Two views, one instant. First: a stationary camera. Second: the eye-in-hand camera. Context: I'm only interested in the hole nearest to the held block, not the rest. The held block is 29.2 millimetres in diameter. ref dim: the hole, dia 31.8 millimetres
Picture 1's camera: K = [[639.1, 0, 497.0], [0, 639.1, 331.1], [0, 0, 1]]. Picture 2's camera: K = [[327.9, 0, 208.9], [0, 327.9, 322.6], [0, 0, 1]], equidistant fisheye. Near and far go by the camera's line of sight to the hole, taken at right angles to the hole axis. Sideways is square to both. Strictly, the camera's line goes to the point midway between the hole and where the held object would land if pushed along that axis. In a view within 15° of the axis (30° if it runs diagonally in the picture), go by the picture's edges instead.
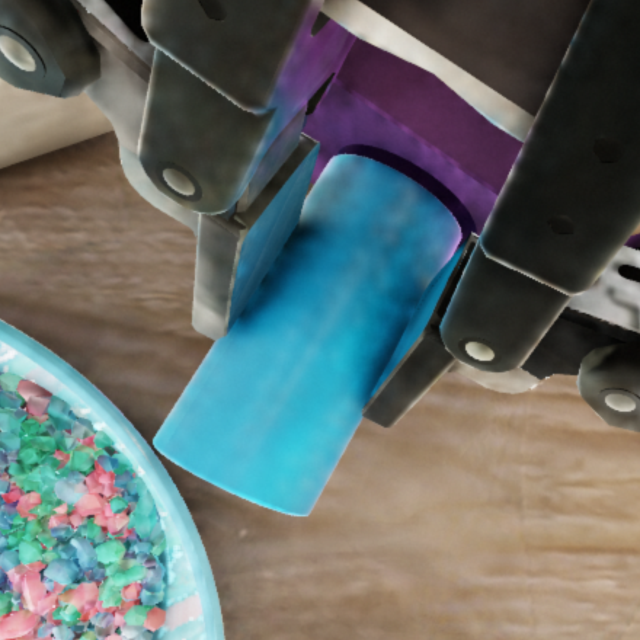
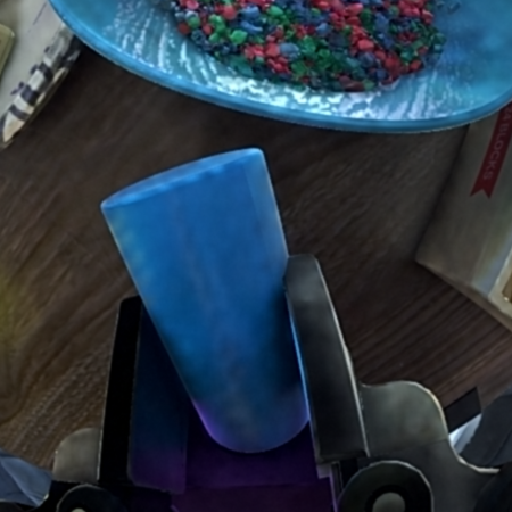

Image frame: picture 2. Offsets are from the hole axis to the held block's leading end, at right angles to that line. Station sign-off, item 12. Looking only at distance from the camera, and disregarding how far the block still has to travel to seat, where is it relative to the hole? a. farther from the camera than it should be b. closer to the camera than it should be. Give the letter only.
b

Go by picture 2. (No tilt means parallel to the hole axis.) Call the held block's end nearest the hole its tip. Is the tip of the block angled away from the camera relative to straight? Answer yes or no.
no

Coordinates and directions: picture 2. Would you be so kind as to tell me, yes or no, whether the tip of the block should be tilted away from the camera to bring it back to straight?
Yes

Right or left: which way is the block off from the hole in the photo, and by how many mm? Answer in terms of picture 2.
Right, 0.8 mm

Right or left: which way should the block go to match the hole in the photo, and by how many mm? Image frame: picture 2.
Left, 0.8 mm

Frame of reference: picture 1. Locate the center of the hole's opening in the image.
[406, 199]

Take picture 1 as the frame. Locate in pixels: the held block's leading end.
[397, 201]

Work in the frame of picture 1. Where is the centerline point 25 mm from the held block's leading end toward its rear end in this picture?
[333, 309]

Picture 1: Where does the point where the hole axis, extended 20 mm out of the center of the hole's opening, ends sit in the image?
[356, 281]

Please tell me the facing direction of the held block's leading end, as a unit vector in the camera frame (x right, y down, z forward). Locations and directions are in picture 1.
[0.44, -0.86, 0.24]

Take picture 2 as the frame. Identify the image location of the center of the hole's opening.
[254, 405]

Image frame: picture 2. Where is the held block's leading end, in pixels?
[258, 406]

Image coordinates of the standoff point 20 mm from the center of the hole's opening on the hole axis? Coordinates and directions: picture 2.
[237, 352]

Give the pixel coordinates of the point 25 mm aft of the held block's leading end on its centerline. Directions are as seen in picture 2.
[233, 331]

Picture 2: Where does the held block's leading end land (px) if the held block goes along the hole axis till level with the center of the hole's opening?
[259, 412]

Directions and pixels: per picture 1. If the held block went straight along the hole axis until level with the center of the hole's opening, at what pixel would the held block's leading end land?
[403, 191]

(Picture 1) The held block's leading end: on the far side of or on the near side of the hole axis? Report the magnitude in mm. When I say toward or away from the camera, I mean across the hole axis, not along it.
2.5 mm to the near side
